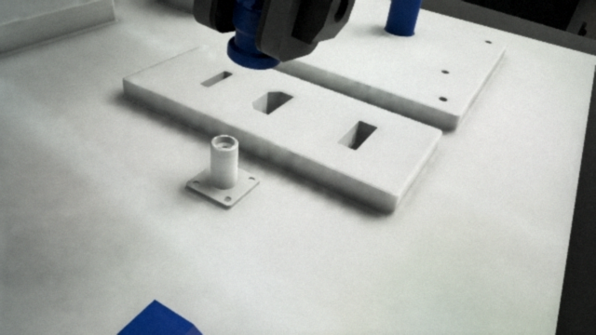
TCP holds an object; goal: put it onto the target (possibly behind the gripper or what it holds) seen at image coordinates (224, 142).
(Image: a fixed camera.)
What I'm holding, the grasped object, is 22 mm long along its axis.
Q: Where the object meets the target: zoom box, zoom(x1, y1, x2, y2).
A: zoom(90, 0, 330, 240)
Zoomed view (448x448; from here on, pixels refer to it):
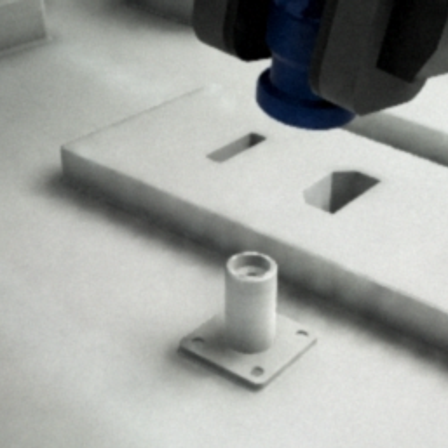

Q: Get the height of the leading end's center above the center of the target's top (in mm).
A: 28.5 mm

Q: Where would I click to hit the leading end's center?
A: (306, 106)

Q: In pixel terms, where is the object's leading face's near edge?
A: (306, 131)

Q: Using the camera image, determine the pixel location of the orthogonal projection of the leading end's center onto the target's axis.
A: (254, 97)

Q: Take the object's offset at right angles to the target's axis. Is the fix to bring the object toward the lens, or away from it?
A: Away from the lens, 2.0 mm.

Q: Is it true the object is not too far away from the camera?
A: Yes

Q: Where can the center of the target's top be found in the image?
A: (251, 265)

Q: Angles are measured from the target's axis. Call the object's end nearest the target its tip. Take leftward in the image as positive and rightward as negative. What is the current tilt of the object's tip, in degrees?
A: 4.2°

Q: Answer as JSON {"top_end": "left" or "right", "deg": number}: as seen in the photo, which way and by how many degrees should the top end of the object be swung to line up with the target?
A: {"top_end": "left", "deg": 4.2}

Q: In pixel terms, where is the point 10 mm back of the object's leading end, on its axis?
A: (315, 38)

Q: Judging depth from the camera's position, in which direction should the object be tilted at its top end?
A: Away from the camera's position

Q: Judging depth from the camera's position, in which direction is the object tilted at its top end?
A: Toward the camera's position

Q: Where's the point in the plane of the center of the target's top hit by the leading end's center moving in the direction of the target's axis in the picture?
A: (296, 274)

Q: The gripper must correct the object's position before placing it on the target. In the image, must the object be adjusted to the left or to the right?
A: To the left

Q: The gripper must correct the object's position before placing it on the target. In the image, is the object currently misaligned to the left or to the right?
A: To the right

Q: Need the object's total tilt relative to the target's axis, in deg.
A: 5.7°

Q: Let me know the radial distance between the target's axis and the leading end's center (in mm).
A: 7.5 mm
